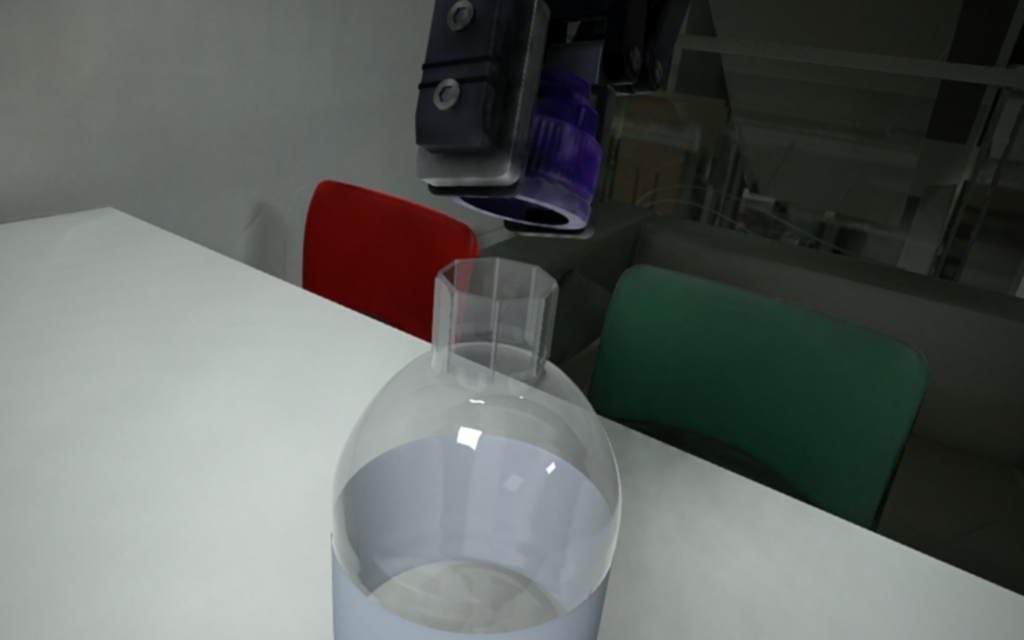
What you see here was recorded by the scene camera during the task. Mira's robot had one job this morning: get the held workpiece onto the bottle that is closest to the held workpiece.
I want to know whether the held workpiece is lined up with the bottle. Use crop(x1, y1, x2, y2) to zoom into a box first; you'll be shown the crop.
crop(290, 90, 630, 430)
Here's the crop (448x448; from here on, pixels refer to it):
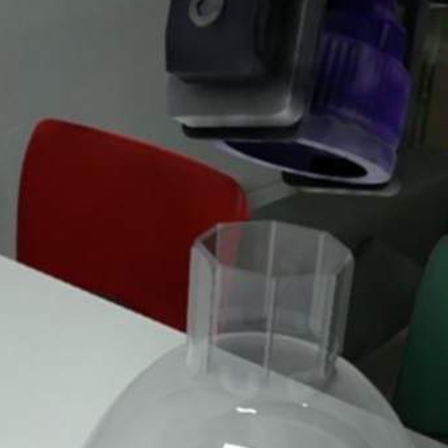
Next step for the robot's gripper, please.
Swing the held workpiece's top 8° to the left and 26° toward the viewer, pivoting on its leading end. Move the held workpiece 2 mm to the left and 6 mm toward the viewer. Then guide it straight on.
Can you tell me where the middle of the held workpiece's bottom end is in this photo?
[295, 157]
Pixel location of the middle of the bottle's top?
[274, 247]
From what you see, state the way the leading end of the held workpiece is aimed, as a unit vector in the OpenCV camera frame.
[-0.23, 0.97, -0.03]
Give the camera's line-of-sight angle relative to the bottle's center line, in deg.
69°
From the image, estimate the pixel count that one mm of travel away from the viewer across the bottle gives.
2.2
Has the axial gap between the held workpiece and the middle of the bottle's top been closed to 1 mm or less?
no
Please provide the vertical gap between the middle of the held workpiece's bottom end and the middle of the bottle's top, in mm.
14 mm
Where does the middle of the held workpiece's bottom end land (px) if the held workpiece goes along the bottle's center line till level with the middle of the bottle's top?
[287, 235]
